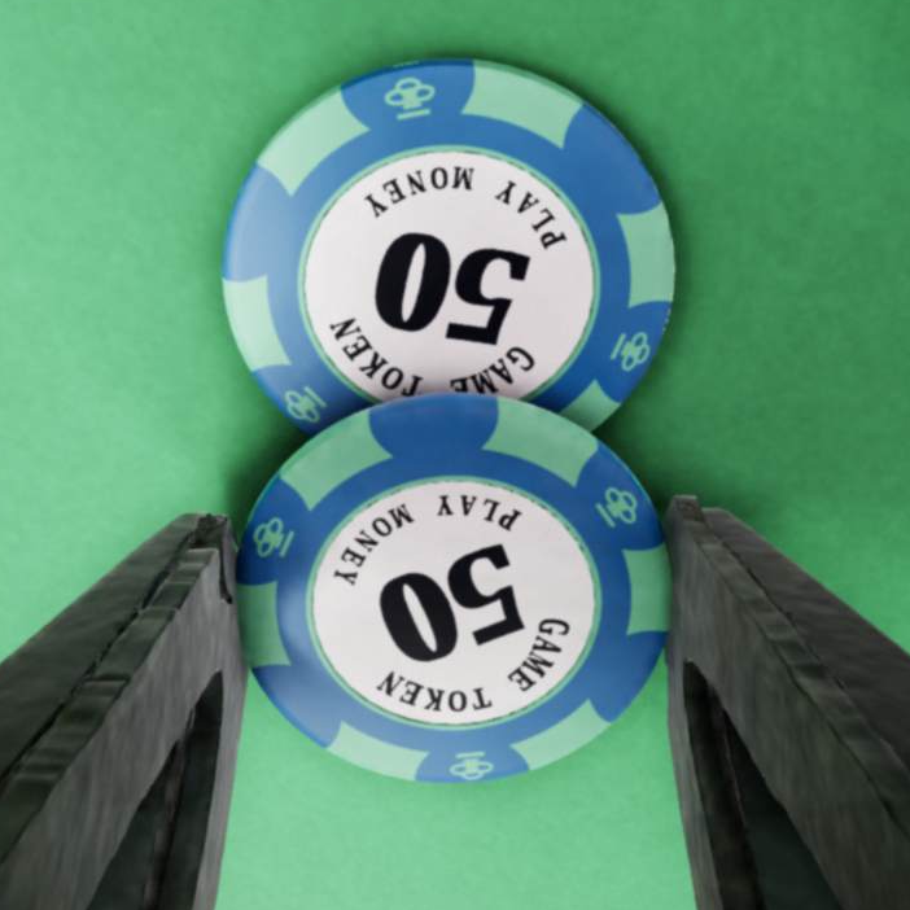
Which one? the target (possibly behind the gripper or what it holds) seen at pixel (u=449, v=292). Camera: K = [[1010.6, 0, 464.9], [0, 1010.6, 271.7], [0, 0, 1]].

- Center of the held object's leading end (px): [453, 586]
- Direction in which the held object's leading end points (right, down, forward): [-0.02, -0.29, 0.96]
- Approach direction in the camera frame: [-0.02, -0.40, 0.92]
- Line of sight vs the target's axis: 25°
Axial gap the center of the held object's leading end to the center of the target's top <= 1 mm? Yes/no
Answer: No
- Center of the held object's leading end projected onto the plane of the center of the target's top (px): [453, 544]
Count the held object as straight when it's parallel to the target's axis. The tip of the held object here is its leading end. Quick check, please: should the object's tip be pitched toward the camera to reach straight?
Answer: Yes
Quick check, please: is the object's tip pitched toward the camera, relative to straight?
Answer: No
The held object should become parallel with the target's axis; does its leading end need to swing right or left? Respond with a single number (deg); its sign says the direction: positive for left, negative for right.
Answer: 0
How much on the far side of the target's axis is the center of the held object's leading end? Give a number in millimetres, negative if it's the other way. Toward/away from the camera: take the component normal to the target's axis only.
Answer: +27.2
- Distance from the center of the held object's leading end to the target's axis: 27.2 mm
